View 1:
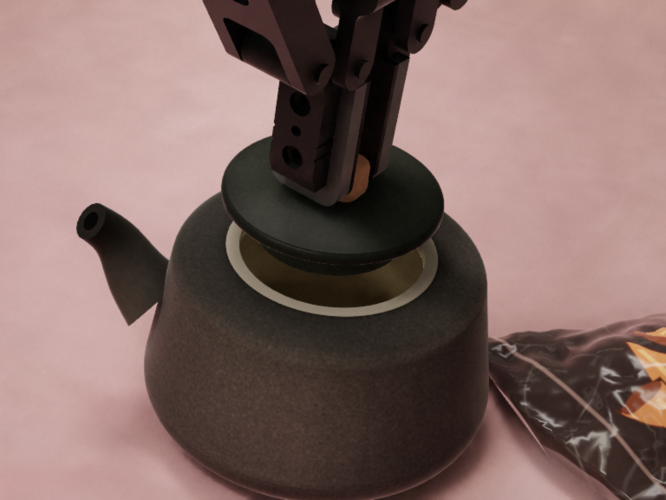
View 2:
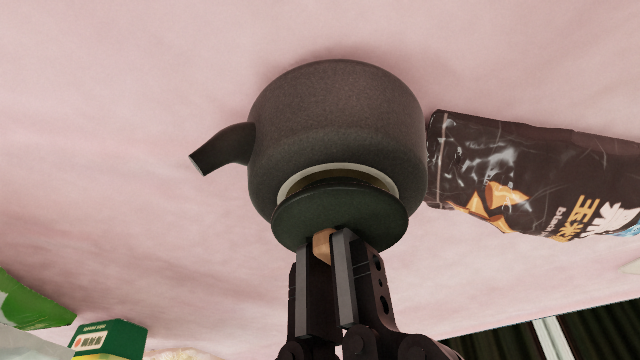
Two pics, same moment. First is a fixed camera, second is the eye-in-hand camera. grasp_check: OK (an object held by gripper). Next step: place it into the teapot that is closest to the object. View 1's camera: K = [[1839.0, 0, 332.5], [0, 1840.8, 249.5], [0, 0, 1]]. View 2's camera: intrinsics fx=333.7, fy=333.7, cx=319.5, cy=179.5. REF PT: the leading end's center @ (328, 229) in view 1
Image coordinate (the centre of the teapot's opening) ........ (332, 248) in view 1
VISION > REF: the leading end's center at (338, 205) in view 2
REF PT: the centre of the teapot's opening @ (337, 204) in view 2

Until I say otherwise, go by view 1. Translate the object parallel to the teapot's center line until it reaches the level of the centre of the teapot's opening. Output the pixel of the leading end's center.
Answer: (327, 240)

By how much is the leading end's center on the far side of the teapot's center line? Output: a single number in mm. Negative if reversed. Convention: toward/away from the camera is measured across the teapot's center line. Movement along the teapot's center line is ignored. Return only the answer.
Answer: 3.7

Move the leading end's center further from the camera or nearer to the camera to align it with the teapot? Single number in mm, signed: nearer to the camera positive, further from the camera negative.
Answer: 3.7

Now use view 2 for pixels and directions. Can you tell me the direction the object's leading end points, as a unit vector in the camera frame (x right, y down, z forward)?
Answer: [-0.01, -0.76, 0.64]

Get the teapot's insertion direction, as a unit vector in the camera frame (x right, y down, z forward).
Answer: [-0.01, -0.77, 0.64]

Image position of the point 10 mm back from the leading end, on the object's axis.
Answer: (339, 223)

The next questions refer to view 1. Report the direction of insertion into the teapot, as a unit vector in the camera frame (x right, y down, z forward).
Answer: [-0.10, 0.80, 0.59]

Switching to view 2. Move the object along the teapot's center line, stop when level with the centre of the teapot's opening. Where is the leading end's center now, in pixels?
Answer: (337, 199)

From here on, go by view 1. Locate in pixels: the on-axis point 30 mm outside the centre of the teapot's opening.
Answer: (343, 157)

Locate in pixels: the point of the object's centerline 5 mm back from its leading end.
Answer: (330, 214)
